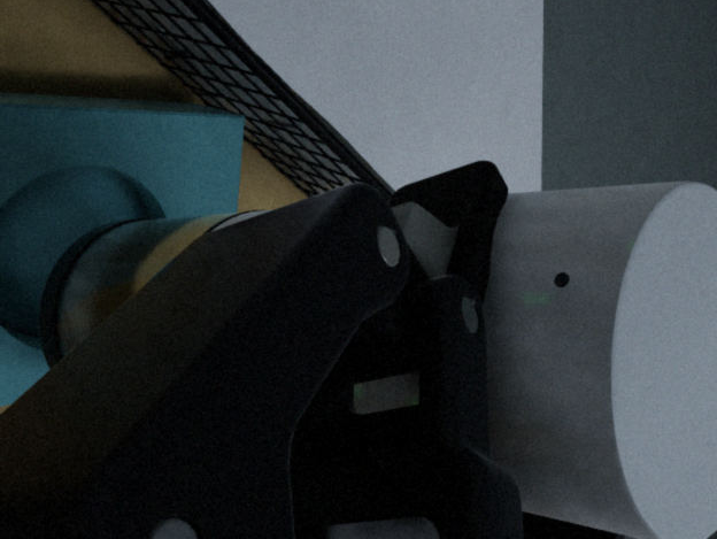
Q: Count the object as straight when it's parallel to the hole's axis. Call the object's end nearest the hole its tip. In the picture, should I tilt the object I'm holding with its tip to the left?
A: No
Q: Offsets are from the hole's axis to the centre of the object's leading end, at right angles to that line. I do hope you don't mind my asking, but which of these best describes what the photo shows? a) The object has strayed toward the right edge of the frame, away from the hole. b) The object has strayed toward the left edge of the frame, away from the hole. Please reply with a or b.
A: a
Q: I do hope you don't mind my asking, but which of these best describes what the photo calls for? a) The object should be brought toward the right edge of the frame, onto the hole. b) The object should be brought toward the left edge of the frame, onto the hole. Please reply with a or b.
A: b
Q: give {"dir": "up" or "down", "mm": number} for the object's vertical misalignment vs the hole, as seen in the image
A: {"dir": "down", "mm": 12.6}
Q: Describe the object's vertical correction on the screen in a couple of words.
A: Move it up
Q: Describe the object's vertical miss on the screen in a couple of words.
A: Too far down
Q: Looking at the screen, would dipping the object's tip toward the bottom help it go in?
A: No
